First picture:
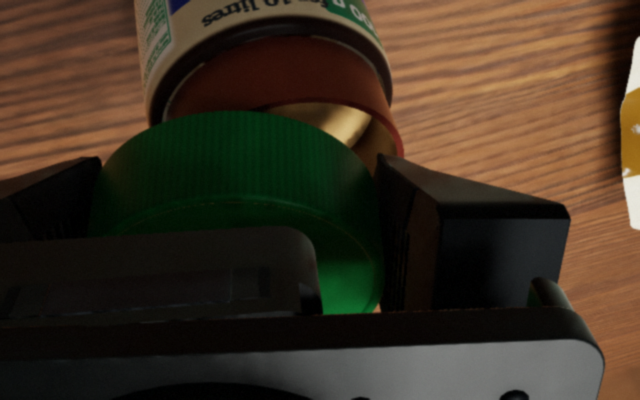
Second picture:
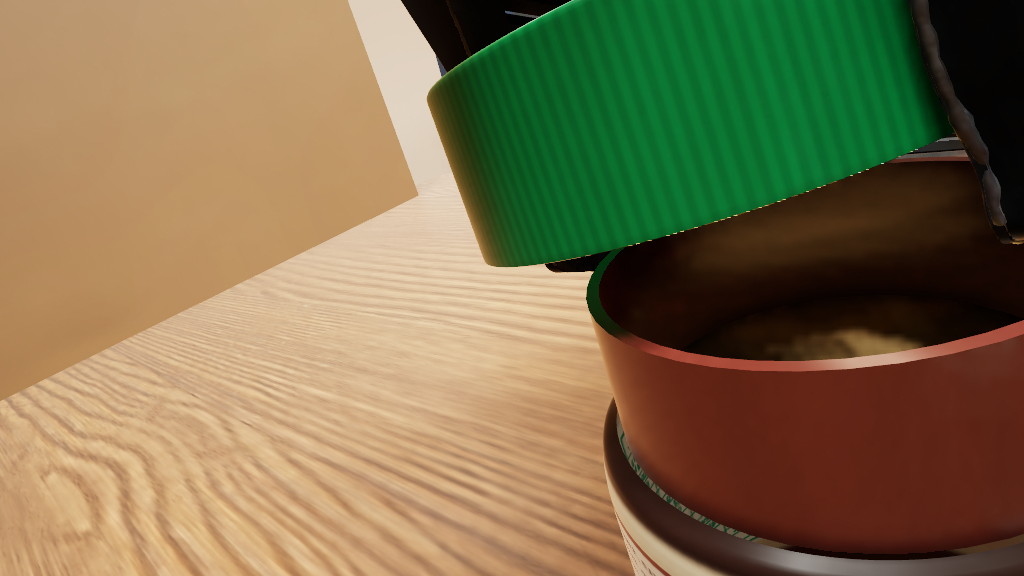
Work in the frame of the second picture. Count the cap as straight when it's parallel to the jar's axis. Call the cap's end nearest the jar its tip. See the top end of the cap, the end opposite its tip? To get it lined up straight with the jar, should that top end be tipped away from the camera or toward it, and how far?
Toward the camera, 8 degrees.

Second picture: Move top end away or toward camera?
toward

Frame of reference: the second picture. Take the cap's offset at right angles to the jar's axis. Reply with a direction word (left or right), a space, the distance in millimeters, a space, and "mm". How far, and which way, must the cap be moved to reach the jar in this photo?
right 11.2 mm

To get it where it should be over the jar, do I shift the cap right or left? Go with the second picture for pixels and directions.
right

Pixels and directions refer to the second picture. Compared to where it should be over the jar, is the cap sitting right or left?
left

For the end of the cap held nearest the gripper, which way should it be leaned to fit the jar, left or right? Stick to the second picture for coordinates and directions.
right

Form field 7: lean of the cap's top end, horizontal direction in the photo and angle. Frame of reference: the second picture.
Left, 6°

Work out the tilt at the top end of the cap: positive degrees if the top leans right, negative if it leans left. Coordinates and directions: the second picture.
-6°

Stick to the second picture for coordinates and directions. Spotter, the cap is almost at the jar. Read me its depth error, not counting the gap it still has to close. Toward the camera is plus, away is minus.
-10.1 mm

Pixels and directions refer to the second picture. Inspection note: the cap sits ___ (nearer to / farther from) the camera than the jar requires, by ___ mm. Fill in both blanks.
Farther from, 10.1 mm

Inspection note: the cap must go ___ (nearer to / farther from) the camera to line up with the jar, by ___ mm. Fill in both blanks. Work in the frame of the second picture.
Nearer to, 10.1 mm
